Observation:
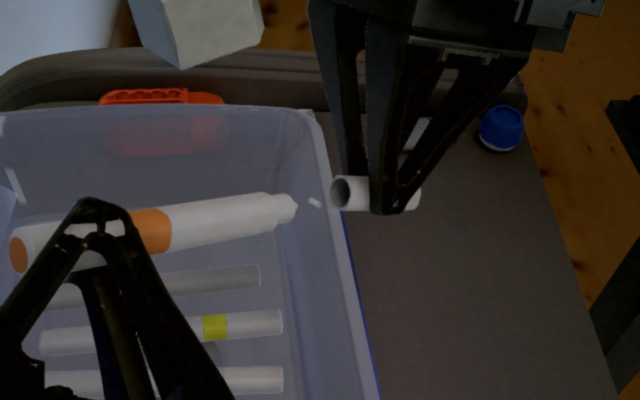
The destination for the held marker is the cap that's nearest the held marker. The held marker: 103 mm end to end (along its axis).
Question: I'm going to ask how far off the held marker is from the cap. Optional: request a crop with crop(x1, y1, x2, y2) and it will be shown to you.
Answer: crop(200, 110, 390, 300)
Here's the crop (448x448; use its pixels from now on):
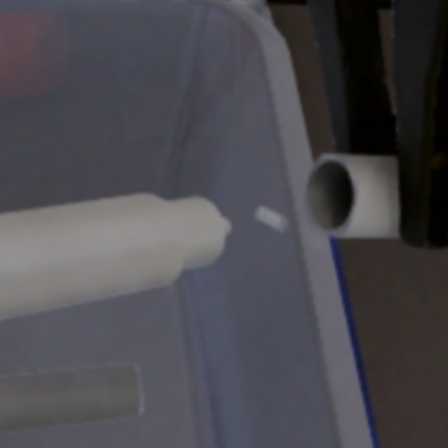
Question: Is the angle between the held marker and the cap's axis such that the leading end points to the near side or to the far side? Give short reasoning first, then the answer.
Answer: Leading end at (227, 226)
30 mm back along its center line: (80, 252)
If it were straight, that would be at (53, 224)
The difference has a component of 22.0 px to the near side
At about 3.69 px/mm, that's 22.0 / 3.69 = 6.0 mm
Its back end leans asin(6.0 / 30) = 12° that way, so its leading end points to the far side
Final answer: Far side
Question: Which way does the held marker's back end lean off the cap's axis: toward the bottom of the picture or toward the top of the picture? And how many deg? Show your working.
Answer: Leading end at (227, 226)
30 mm back along its center line: (80, 252)
If it were straight, that would be at (53, 224)
The difference has a component of 26.5 px toward the bottom of the picture
At about 7.22 px/mm, that's 26.5 / 7.22 = 3.7 mm
Its back end leans asin(3.7 / 30) = 7° that way, so its leading end points toward the top of the picture
Final answer: 7° down
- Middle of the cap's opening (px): (331, 195)
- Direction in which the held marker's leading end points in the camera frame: [0.65, -0.11, 0.75]
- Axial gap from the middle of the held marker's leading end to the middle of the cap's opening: 20.5 mm
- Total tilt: 14°
